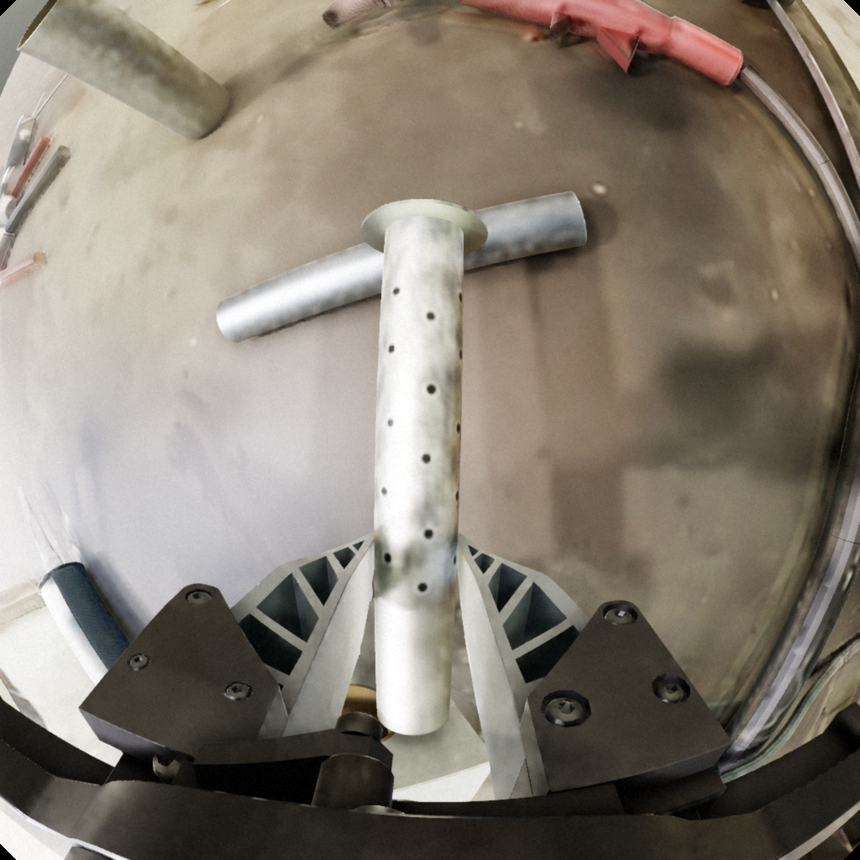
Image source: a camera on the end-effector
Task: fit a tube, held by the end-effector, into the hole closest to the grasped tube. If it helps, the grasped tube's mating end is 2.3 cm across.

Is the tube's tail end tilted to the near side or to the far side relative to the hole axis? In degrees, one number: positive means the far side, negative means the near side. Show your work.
If it were straight, the tube would be seen about 42° from end-on
It's seen about 51° from end-on
Its tail end leans 51 - 42 = 9° to the far side, so its leading end points to the near side
Answer: 9
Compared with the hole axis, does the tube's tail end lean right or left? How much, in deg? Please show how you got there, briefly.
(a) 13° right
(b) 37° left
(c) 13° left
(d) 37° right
Leading end at (413, 713)
50 mm back along its center line: (415, 575)
If it were straight, that would be at (453, 593)
The difference has a component of 41.3 px left
At about 3.68 px/mm, that's 41.3 / 3.68 = 11.2 mm
Its tail end leans asin(11.2 / 50) = 13° that way, so its leading end points right
Answer: c
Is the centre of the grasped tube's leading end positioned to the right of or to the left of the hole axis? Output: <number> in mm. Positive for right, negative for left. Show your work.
Leading end at (413, 713), hole at (357, 712)
Gap along the axis ≈ 5.1 mm
Pushed straight in, it lands at (409, 722)
Its miss has a component of 52.7 px right
Scale that way ≈ 3.07 px/mm
Offset = 52.7 / 3.07 = 17.2 mm
Answer: 17.2
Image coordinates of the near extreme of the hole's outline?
(347, 740)
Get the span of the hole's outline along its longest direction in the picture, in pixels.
78 px
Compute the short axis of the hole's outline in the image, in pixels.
55 px
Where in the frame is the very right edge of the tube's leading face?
(449, 716)
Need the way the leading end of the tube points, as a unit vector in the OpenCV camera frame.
[-0.03, 1.00, -0.01]
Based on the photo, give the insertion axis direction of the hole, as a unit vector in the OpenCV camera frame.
[-0.23, 0.96, 0.16]
